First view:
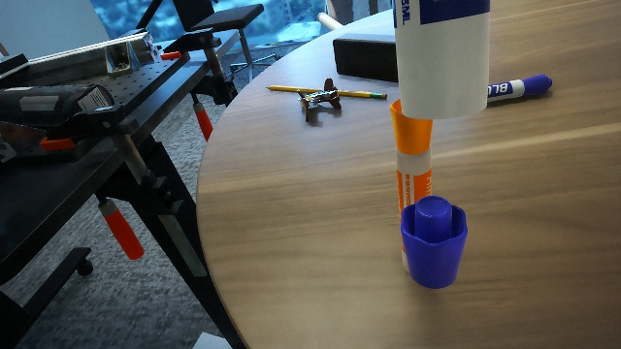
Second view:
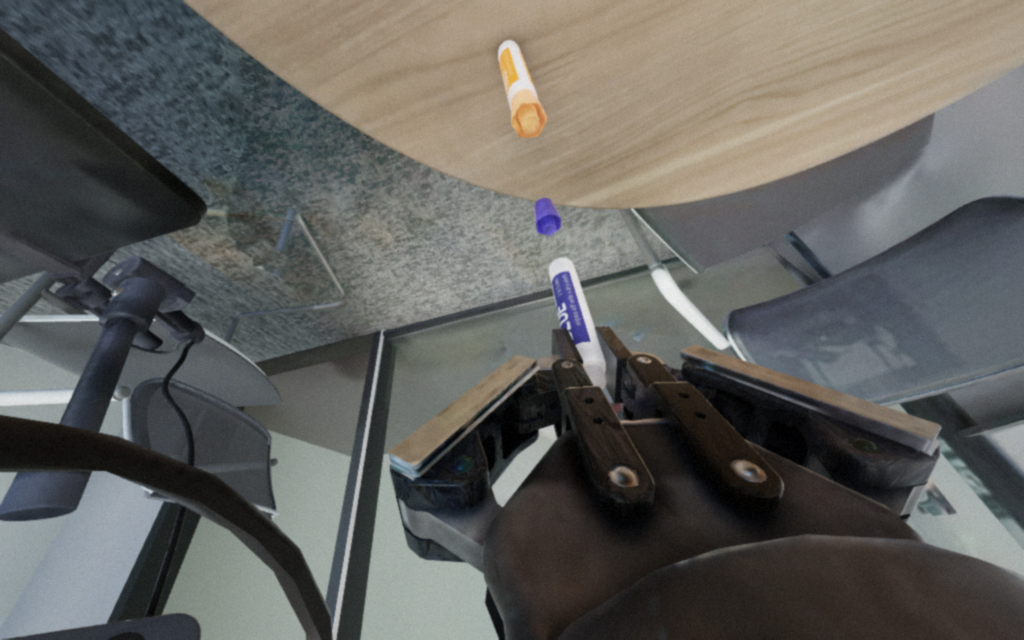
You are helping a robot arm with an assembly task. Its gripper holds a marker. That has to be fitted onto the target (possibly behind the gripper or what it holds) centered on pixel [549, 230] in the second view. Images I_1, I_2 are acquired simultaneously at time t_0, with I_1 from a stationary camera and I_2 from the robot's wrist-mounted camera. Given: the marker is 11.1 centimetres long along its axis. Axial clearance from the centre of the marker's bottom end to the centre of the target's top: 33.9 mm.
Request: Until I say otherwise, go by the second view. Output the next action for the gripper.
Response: Swing the marker's rear end 14.1° to the far side, pivoting on its leading end. Shift the marker 0.5 mm left and 6.0 mm to the near side. Then guide it straight on.
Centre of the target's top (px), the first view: (433, 206)
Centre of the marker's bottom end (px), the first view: (442, 108)
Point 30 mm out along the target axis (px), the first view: (434, 112)
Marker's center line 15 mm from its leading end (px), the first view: (440, 34)
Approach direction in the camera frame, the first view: [0.20, 0.79, 0.59]
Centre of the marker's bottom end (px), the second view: (561, 268)
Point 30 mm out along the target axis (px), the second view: (557, 258)
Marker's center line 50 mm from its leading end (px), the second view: (574, 315)
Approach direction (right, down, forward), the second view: [-0.10, -0.80, 0.59]
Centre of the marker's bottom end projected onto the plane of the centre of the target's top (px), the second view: (552, 236)
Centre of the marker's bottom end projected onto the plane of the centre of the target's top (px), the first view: (439, 220)
